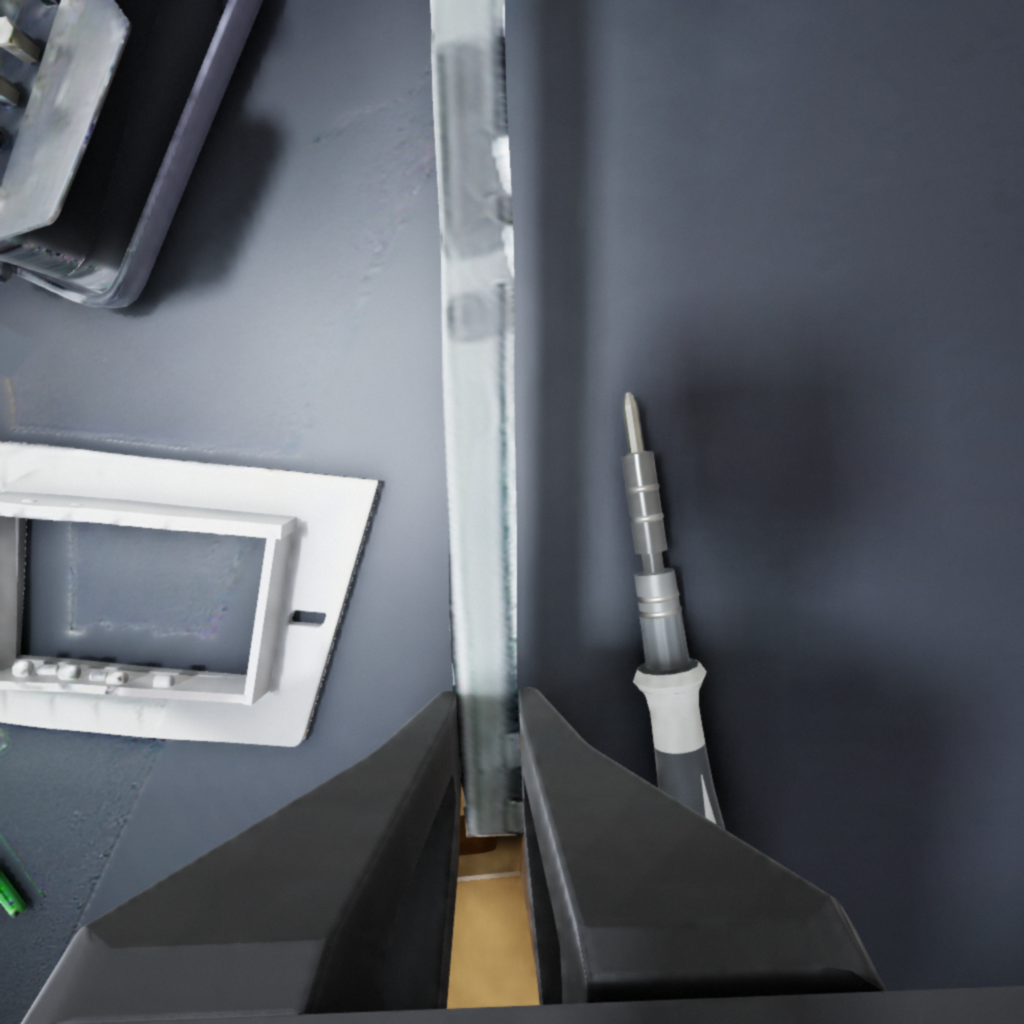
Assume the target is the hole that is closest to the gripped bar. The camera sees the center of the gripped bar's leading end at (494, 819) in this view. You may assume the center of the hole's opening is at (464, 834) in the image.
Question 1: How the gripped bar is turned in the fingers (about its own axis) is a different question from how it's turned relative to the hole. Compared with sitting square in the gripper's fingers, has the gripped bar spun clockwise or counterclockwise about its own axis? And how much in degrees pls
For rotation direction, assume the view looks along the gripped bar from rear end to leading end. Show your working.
Across its leading end, its midline runs from (465, 821) to (523, 818)
Square in the fingers, that would run from (465, 820) to (523, 818)
So it's rolled about 2° counterclockwise
=> 2° counterclockwise
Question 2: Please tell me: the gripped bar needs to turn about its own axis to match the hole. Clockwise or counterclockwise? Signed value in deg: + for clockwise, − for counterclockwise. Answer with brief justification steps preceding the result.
Across its leading end, its midline runs from (465, 821) to (523, 818)
Matched to the hole, that would run from (465, 819) to (523, 819)
So it's rolled about 6° counterclockwise
=> 6
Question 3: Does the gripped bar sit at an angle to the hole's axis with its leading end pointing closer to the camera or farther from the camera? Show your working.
If it were straight, the gripped bar would be seen about 63° from end-on
It's seen about 58° from end-on
Its rear end leans 63 - 58 = 5° closer to the camera, so its leading end points farther from the camera
=> farther
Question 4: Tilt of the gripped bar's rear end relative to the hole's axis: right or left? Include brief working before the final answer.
Leading end at (494, 819)
50 mm back along its center line: (483, 545)
If it were straight, that would be at (452, 545)
The difference has a component of 29.9 px right
At about 5.85 px/mm, that's 29.9 / 5.85 = 5.1 mm
Its rear end leans asin(5.1 / 50) = 6° that way, so its leading end points left
=> right
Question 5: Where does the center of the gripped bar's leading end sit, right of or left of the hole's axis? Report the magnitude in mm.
5.7 mm right
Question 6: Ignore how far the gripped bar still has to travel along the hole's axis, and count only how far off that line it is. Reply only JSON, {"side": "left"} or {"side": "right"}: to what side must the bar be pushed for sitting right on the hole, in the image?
{"side": "left"}
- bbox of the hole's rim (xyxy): [423, 811, 502, 859]
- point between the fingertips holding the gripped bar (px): (489, 720)
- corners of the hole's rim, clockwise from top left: (436, 818), (502, 811), (495, 852), (423, 859)
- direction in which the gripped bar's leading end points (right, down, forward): [0.03, 0.99, 0.15]
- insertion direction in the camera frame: [0.15, 0.99, 0.08]
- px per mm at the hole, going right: 5.6
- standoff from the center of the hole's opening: 1.8 mm
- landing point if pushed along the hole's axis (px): (496, 829)
